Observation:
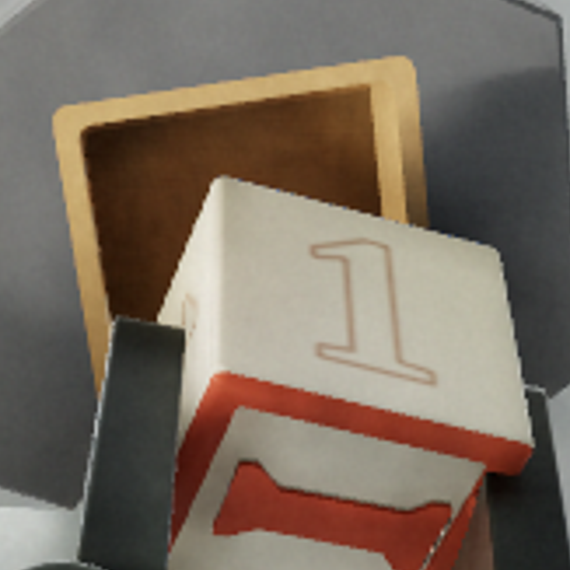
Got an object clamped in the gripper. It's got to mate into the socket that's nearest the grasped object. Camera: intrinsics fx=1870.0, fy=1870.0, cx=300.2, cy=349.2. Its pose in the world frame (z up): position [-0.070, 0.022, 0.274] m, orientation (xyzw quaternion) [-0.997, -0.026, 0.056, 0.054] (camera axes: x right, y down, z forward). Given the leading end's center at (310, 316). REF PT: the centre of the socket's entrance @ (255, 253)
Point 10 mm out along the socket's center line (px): (265, 283)
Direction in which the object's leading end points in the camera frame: [-0.03, -0.66, 0.75]
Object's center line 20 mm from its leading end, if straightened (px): (338, 389)
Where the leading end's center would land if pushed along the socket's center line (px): (298, 286)
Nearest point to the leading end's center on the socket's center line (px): (265, 282)
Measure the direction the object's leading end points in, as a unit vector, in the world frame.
[-0.14, 0.73, -0.67]
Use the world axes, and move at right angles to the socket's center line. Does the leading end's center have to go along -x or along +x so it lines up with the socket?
-x
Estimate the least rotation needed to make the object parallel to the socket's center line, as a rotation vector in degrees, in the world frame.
[-20, 3, 7]
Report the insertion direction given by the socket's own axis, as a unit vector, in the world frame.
[-0.25, 0.44, -0.86]
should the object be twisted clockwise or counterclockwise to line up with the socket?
counterclockwise
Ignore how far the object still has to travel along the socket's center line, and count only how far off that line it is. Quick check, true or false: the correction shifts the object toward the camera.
True
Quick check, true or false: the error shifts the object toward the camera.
False
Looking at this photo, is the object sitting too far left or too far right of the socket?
It's sitting too far right.
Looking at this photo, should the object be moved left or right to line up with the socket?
It should be moved left.
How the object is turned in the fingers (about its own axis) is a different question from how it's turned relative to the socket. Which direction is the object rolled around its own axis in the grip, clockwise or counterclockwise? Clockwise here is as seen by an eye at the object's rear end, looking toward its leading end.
Clockwise
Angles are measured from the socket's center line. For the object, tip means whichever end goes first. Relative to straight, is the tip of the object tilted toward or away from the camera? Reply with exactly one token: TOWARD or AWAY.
TOWARD
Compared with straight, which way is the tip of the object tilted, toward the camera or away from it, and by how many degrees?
Toward the camera, 17°
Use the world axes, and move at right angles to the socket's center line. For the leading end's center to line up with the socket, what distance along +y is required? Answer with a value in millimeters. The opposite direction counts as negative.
3.0
